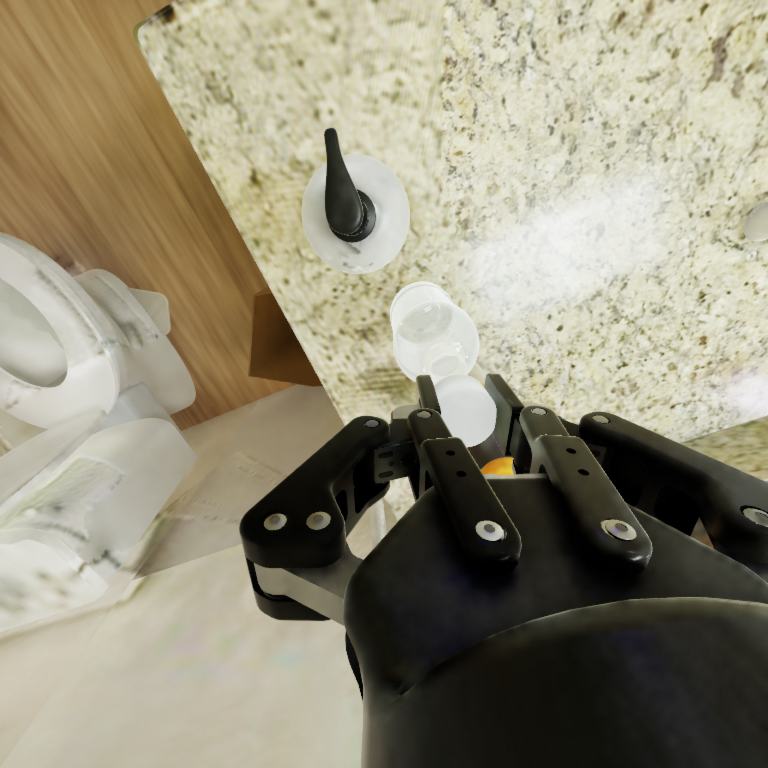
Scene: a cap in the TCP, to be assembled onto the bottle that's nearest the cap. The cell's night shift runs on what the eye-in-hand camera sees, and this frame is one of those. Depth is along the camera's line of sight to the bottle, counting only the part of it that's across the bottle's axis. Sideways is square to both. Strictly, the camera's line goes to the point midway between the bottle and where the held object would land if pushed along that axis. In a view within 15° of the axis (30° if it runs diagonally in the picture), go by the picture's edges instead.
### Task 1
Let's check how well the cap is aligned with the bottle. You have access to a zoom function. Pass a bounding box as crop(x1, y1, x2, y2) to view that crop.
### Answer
crop(380, 320, 490, 430)
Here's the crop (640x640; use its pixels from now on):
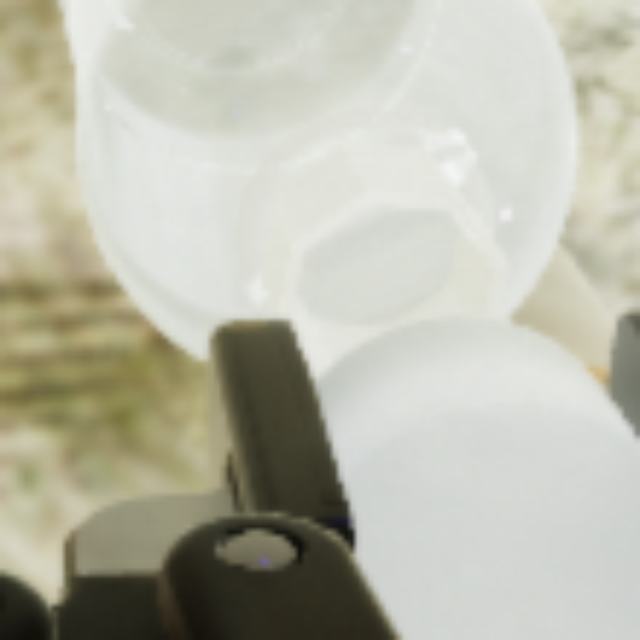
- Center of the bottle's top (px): (393, 298)
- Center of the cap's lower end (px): (447, 483)
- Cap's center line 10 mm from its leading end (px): (472, 533)
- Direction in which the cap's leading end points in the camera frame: [0.00, -0.34, 0.94]
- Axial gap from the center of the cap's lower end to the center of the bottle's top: 0.0408 m
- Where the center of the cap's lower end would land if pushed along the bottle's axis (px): (368, 296)
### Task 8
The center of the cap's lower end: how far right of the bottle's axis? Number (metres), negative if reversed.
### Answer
-0.0022
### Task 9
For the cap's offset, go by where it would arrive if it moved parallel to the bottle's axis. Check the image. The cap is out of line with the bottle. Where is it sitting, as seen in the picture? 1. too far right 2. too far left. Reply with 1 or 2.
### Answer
2
